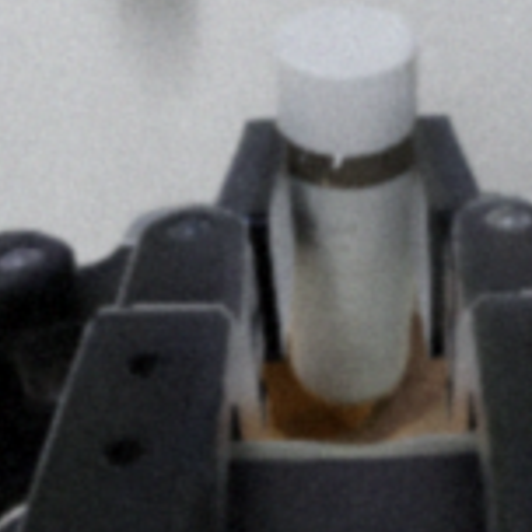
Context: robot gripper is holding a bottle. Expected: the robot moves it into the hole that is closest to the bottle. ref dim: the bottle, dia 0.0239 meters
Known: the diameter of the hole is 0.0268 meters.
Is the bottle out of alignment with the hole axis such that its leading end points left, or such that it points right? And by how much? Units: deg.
right, 2.2°

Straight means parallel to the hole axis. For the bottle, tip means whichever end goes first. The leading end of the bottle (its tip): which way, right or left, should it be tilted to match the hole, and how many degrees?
Left, 2.2°

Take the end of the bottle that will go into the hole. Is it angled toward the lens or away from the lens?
Toward the lens

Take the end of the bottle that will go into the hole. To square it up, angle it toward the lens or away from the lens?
Away from the lens

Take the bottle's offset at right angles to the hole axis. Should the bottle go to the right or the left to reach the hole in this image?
The left

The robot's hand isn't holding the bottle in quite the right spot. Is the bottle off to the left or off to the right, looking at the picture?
It's off to the right.

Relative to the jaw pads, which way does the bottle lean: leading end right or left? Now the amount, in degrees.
left, 1.1°

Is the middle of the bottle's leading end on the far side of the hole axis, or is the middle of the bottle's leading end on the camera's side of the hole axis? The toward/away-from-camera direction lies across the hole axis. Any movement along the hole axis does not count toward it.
far side

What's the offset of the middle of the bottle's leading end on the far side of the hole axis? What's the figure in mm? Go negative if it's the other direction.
4
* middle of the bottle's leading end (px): [349, 363]
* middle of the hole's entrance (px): [313, 383]
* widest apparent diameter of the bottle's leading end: 111 px
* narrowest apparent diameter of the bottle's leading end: 88 px
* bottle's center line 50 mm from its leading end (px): [347, 183]
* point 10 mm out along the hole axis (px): [313, 358]
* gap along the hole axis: 2 mm
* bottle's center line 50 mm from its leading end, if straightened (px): [359, 198]
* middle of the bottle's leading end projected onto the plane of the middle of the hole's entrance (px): [349, 368]
